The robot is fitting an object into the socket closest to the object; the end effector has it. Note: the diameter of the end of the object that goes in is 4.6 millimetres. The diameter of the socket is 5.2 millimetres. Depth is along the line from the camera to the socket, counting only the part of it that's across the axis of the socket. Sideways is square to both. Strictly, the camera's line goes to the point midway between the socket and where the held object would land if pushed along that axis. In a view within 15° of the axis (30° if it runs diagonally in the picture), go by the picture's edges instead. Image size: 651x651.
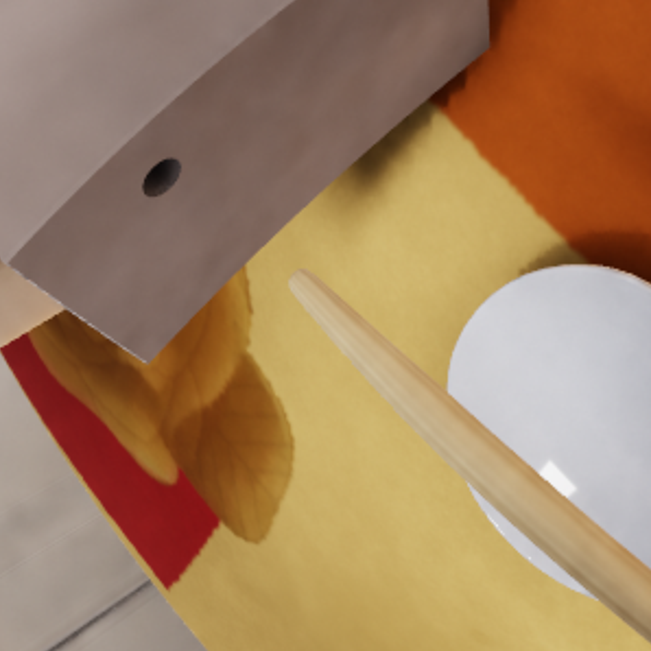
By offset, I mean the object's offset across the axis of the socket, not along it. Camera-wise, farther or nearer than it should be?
Nearer
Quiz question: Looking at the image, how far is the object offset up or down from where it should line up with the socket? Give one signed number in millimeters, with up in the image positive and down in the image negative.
+3.6 mm
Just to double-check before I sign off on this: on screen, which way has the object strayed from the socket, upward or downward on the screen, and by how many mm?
Upward, 3.6 mm
